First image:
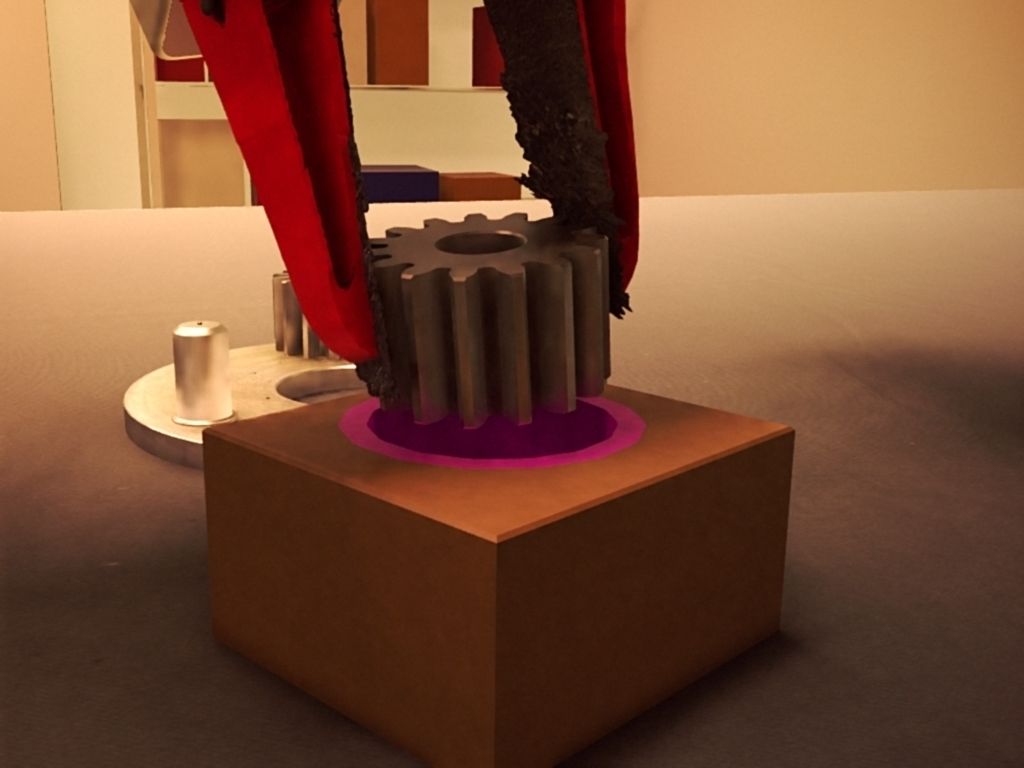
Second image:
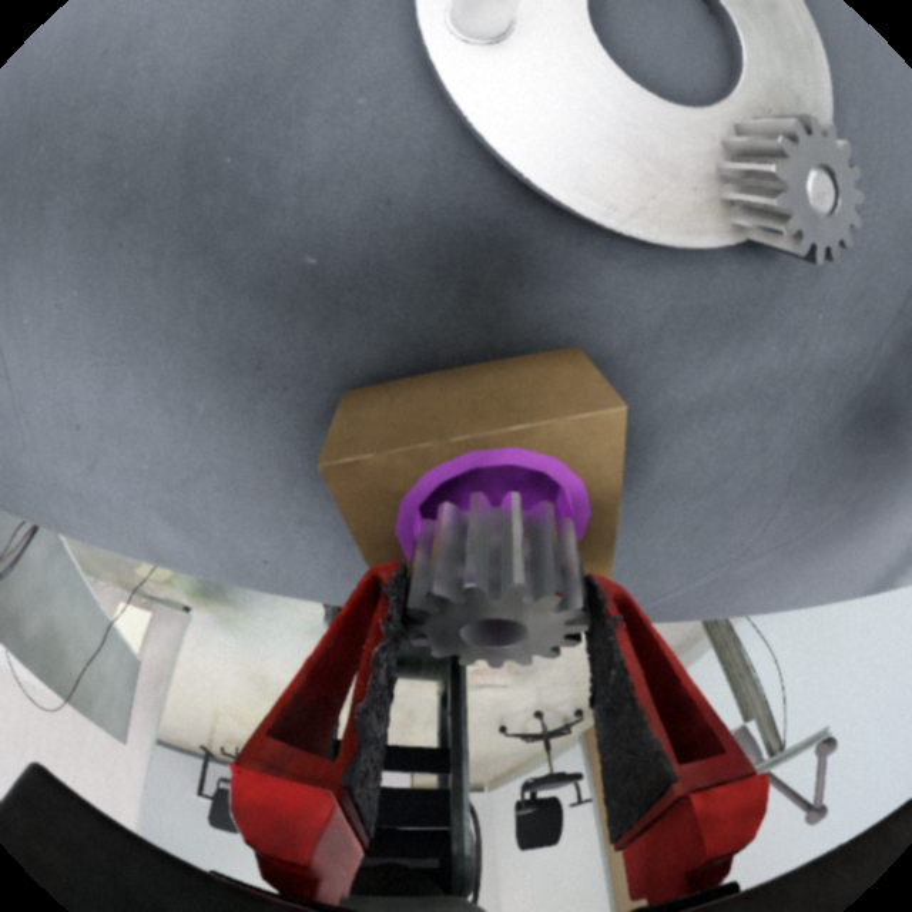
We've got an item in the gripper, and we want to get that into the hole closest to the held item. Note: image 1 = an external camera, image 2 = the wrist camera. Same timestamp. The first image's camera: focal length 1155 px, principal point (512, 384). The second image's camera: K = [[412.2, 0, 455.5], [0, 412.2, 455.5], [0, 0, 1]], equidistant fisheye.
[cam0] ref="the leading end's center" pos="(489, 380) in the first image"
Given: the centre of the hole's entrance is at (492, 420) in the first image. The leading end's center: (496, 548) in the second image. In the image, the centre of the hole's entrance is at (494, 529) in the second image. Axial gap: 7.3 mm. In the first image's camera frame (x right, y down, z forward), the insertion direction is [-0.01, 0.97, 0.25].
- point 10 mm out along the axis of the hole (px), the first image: (493, 365)
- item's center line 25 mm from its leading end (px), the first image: (480, 241)
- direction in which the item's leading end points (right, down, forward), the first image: [0.05, 0.93, 0.37]
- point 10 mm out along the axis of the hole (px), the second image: (499, 557)
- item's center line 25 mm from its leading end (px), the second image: (495, 635)
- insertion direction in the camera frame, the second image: [-0.05, -0.58, 0.81]
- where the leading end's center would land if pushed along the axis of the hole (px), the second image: (493, 528)
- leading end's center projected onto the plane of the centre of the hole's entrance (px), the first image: (488, 420)
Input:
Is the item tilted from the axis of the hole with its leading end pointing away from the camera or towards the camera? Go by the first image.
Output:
away
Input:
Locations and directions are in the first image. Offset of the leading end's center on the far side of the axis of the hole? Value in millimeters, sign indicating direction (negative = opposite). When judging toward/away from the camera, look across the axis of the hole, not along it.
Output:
+0.2
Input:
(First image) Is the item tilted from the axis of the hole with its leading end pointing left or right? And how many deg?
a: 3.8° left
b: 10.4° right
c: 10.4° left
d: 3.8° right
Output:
d
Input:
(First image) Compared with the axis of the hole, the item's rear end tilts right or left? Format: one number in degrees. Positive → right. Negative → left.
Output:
-3.8
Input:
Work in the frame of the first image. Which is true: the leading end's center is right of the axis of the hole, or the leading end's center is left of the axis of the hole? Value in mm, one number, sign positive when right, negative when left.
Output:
-0.6
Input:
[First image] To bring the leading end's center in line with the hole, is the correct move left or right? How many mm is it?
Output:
right, 0.6 mm
